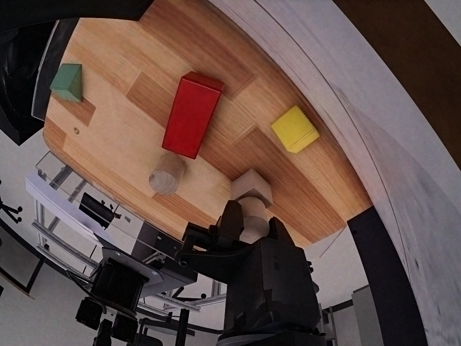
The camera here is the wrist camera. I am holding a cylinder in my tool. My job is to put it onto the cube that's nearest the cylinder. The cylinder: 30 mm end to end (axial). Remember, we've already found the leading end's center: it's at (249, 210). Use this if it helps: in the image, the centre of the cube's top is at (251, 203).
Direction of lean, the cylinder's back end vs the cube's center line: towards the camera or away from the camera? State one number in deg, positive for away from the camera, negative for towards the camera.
-14.3
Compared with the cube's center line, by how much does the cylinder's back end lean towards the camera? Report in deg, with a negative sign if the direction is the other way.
14.3
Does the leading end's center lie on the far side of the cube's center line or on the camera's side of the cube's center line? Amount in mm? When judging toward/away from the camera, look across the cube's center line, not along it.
Far side, 1.7 mm
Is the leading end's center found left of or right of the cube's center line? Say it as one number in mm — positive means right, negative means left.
-2.1
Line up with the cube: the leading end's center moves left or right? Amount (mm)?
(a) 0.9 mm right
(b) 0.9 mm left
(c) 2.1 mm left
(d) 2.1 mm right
d
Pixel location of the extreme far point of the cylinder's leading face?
(250, 222)
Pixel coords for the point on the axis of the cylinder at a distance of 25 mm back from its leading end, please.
(251, 227)
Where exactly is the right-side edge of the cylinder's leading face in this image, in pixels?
(265, 209)
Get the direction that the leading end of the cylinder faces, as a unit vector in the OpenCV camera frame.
[0.03, -0.39, 0.92]
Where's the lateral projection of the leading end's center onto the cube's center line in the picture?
(251, 209)
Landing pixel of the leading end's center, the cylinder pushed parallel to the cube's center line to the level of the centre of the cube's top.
(249, 205)
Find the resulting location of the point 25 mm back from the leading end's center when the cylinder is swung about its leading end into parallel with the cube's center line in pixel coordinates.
(250, 232)
